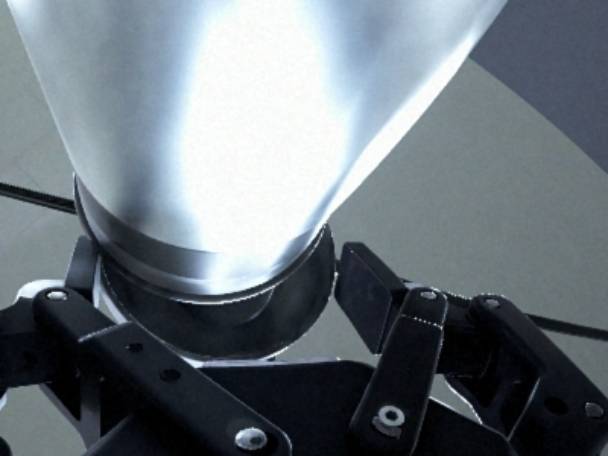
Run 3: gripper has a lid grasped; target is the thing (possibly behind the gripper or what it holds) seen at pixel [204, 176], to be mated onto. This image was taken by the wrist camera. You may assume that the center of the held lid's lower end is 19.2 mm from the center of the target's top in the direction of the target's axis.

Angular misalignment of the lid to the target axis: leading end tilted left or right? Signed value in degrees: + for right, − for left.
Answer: 4.0
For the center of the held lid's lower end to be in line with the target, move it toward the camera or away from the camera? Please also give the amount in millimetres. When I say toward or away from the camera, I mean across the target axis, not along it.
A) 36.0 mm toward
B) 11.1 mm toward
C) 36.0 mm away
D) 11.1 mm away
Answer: D
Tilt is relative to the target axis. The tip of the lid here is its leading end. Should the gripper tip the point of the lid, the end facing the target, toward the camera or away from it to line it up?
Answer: Toward the camera
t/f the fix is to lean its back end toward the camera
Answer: false
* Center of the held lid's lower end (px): (220, 238)
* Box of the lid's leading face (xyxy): [93, 139, 336, 363]
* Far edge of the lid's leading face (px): (242, 143)
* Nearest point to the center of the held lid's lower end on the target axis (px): (199, 203)
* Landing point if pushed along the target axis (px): (228, 215)
